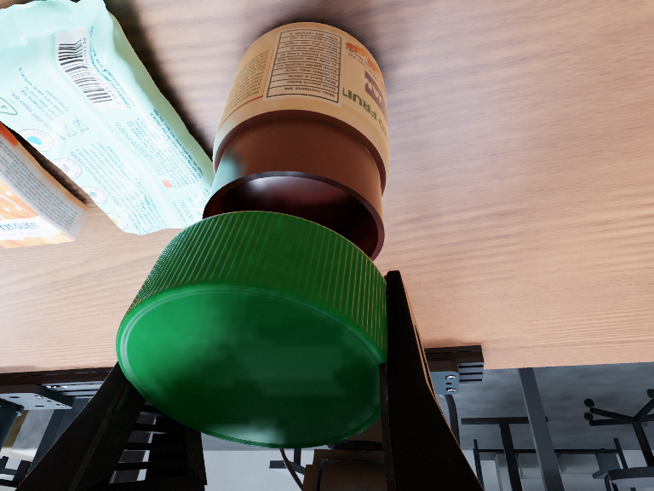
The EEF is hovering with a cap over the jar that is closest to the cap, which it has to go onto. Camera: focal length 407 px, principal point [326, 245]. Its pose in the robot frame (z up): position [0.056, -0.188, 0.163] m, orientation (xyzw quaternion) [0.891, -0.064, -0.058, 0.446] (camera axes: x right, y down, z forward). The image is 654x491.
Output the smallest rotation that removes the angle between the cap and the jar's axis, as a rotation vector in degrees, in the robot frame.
[15, 0, 0]
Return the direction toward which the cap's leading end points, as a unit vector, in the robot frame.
[0.01, -0.26, -0.97]
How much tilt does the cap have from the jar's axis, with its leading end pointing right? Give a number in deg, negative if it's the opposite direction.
5.0
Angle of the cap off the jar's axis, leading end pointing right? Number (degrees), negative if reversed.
5.0
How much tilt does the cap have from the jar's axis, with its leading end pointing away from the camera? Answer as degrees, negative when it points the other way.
14.3
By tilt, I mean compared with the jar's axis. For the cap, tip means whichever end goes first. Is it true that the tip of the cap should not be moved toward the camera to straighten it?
No
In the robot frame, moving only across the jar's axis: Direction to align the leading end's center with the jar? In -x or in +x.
+x
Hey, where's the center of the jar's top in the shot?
[294, 238]
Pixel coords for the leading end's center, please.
[273, 308]
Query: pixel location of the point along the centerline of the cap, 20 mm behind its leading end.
[257, 368]
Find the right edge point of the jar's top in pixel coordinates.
[382, 249]
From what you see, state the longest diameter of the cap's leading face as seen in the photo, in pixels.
240 px
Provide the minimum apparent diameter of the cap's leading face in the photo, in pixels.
162 px
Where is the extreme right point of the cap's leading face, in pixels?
[388, 329]
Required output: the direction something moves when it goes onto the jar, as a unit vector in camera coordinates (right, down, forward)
[0.05, -0.80, 0.59]
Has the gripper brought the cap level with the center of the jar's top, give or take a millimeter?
no
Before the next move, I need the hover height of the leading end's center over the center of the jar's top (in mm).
25.8 mm
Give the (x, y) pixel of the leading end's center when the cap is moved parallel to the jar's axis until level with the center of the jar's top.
[283, 237]
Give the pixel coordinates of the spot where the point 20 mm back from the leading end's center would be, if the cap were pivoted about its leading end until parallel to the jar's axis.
[263, 378]
